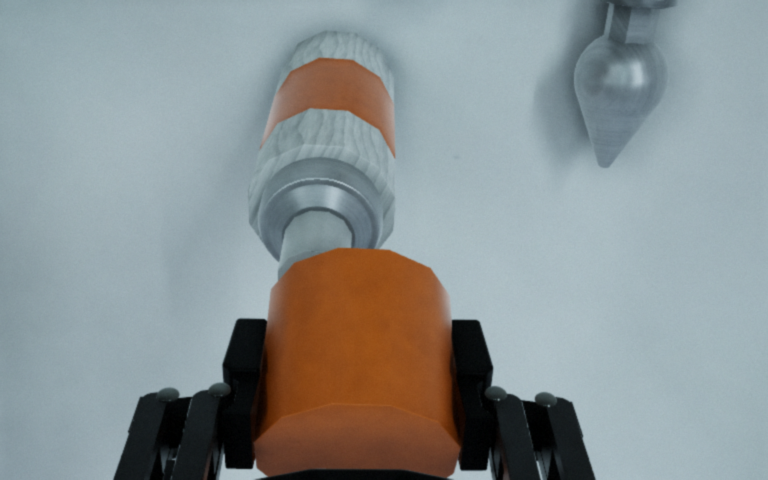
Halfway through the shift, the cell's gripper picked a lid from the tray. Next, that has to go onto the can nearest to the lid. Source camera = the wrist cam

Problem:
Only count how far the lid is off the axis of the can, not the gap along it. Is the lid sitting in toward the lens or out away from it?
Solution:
in
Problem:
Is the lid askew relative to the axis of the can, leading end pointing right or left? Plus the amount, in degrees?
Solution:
2° left
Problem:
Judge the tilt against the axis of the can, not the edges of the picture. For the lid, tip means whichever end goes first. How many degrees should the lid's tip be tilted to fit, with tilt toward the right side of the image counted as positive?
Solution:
2°
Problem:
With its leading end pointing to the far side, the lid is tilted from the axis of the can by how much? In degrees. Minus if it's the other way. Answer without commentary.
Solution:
-14
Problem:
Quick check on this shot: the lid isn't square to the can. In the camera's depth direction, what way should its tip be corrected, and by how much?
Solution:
Away from the camera, 14°
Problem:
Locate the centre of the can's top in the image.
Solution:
[313, 280]
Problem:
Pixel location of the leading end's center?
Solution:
[359, 306]
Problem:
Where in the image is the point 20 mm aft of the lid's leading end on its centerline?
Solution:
[358, 377]
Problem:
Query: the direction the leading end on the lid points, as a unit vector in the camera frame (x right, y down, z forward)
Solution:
[0.00, -0.74, 0.68]
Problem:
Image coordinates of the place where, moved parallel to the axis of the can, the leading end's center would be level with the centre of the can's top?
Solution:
[361, 276]
